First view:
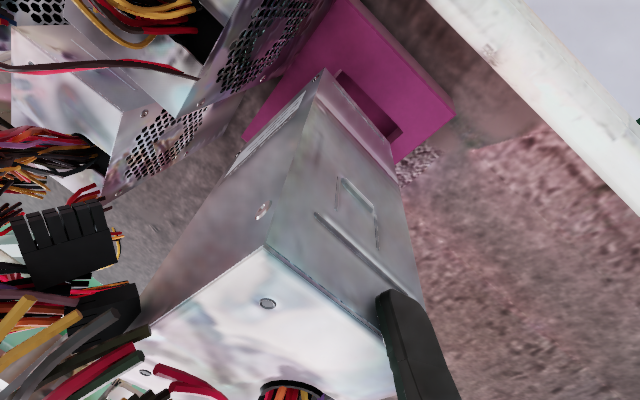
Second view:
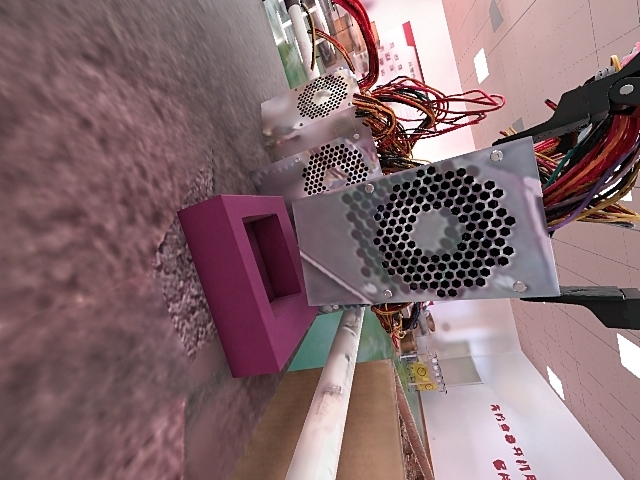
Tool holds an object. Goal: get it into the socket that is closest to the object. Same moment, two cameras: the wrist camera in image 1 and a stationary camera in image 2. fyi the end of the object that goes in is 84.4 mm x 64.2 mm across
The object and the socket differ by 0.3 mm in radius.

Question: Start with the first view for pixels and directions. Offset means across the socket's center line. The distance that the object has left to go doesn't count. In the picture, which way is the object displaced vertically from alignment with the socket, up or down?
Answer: Up
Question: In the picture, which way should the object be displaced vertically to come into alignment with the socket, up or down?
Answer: Down
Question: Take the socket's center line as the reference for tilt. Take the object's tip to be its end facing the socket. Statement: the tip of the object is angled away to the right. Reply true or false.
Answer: false
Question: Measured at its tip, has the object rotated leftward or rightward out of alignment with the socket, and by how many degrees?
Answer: Leftward, 12°
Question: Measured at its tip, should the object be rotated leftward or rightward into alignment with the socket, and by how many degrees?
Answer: Rightward, 12°
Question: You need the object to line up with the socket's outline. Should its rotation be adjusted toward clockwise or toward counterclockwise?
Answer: It should be adjusted toward counterclockwise.
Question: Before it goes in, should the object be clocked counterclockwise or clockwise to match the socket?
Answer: counterclockwise
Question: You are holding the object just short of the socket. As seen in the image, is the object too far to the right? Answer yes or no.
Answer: No
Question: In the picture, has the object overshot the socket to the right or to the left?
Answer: It has overshot to the left.
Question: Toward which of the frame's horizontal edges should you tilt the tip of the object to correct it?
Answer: Toward the bottom edge
